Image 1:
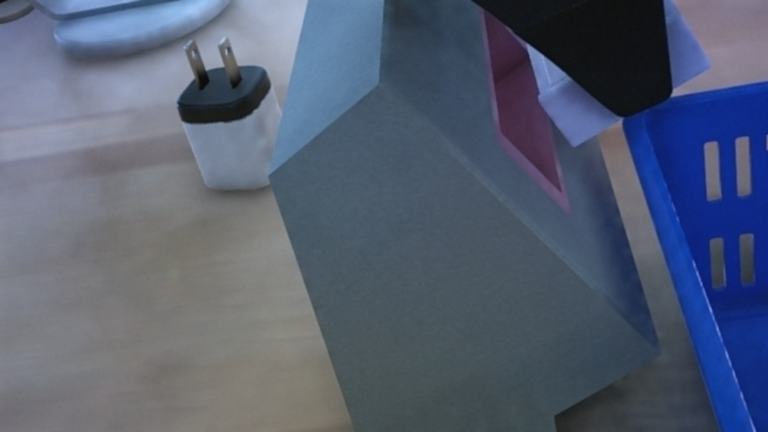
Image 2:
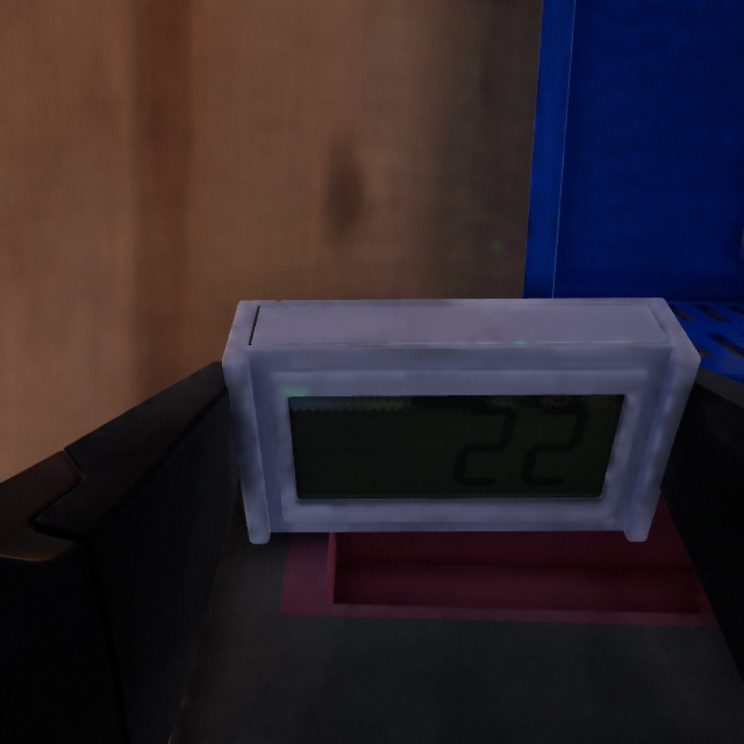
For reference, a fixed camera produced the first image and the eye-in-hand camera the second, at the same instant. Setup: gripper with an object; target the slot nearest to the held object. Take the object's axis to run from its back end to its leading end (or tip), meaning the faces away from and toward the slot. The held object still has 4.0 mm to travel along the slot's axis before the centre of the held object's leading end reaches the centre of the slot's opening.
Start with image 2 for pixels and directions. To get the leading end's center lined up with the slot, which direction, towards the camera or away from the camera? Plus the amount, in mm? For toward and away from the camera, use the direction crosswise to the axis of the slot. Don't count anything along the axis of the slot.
towards, 1.1 mm
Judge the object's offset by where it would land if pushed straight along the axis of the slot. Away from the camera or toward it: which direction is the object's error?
Away from the camera.
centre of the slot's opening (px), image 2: [535, 550]
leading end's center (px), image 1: [538, 63]
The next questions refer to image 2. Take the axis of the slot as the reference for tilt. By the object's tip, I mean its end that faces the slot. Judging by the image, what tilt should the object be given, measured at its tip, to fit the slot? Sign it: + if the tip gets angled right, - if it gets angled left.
-2°
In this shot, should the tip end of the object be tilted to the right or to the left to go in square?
It should be tilted to the left.
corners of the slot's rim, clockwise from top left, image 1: [482, 1], [531, 55], [562, 194], [500, 132]
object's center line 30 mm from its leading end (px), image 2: [454, 346]
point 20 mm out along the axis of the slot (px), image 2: [557, 464]
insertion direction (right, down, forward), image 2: [-0.01, 0.74, 0.67]
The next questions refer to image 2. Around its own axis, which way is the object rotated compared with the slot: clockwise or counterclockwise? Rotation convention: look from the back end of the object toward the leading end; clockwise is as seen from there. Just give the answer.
counterclockwise
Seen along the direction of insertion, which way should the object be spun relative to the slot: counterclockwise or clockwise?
It should be spun clockwise.
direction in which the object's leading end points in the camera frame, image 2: [0.01, 0.81, 0.58]
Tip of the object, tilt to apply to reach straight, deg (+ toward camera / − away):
-6°
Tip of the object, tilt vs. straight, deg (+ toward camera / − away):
6°
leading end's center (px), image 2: [443, 508]
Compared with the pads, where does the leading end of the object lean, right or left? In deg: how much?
right, 1°
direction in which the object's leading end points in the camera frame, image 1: [-0.80, 0.48, 0.35]
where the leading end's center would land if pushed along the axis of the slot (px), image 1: [524, 73]
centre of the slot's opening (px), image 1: [518, 88]
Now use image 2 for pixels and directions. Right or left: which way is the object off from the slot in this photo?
It's off to the left.
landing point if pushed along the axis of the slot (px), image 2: [442, 523]
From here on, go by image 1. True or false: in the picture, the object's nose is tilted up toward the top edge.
True
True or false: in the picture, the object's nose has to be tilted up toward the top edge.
False
